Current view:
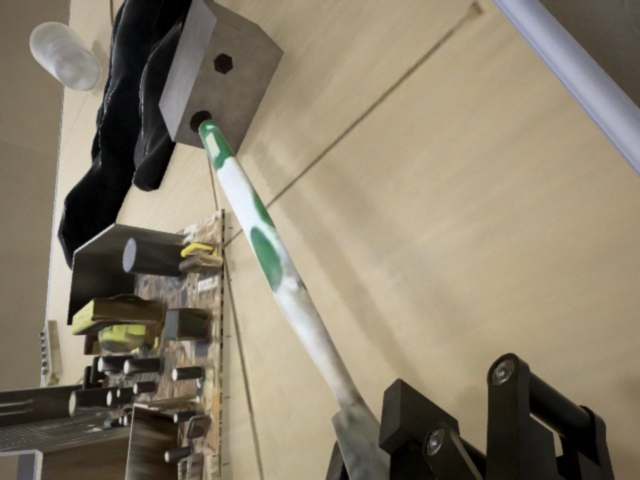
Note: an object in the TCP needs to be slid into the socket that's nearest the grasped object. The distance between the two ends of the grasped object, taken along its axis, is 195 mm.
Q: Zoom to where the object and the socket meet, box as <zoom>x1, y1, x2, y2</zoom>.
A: <zoom>170, 70, 270, 170</zoom>
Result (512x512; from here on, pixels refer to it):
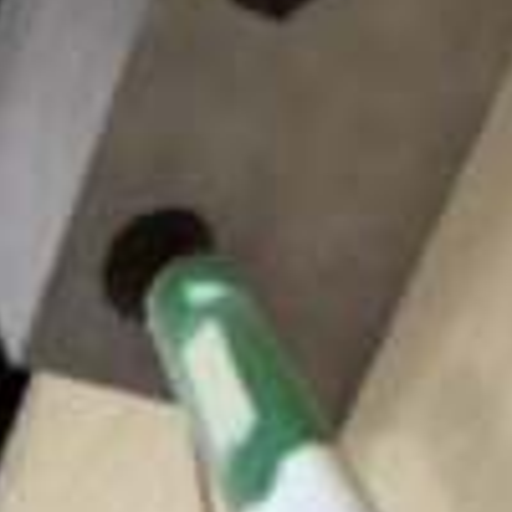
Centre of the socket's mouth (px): (158, 264)
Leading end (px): (192, 300)
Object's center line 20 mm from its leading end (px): (244, 398)
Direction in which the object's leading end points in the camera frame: [-0.43, -0.66, 0.61]
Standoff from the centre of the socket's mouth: 5.9 mm
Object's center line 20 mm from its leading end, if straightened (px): (245, 404)
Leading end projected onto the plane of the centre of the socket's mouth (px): (178, 271)

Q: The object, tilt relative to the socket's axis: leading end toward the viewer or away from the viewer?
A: Away

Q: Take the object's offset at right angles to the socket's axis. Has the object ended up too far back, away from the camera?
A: Yes
